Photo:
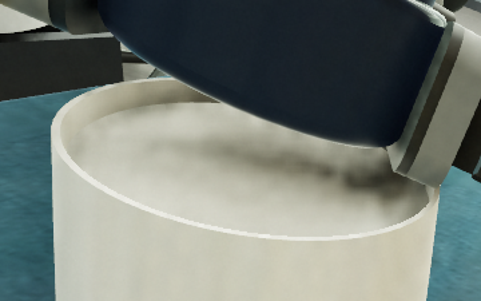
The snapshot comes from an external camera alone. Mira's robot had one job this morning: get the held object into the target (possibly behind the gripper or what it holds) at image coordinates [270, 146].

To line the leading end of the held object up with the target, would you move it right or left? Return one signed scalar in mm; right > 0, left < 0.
1.2
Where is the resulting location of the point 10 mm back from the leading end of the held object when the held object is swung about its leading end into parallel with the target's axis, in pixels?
(268, 12)
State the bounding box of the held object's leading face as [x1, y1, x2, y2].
[97, 13, 395, 153]
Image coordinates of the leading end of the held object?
(264, 84)
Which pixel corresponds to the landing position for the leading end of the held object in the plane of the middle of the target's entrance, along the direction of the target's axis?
(262, 137)
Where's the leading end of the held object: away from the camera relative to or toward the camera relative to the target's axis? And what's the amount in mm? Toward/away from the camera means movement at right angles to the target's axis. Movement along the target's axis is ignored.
away, 2.8 mm
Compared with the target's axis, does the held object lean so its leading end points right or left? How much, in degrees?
left, 12.8°
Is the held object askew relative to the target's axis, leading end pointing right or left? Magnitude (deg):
left, 12.8°
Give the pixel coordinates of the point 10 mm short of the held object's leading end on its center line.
(285, 17)
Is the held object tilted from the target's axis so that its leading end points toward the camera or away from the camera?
toward
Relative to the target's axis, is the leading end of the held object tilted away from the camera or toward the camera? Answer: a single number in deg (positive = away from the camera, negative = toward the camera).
-6.1
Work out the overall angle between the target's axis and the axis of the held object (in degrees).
14.1°
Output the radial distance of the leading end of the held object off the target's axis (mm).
3.1 mm
